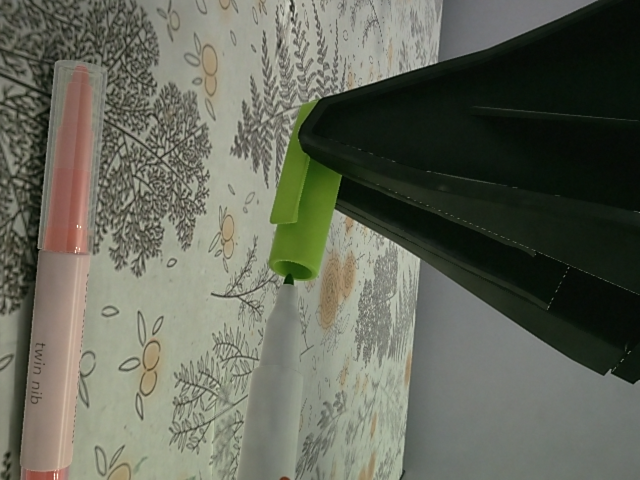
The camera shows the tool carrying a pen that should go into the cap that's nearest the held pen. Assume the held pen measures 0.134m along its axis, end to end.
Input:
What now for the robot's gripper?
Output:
Tilt the pen's back end 6° to the left and 10° away from the viewer, pivoting on its leading end. Shift the pen 0.0015 m toward the viewer. Then guide it straight in.
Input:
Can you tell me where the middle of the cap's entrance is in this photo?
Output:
(292,269)
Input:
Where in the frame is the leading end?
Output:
(289,273)
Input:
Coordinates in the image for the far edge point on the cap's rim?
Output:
(291,276)
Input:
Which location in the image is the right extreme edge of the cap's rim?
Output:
(312,274)
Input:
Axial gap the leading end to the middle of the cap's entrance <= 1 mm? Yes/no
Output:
yes
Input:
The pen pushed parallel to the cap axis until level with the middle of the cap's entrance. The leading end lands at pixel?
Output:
(290,271)
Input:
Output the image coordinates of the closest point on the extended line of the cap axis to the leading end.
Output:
(292,271)
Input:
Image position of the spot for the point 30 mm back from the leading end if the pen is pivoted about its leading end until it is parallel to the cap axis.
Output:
(255,411)
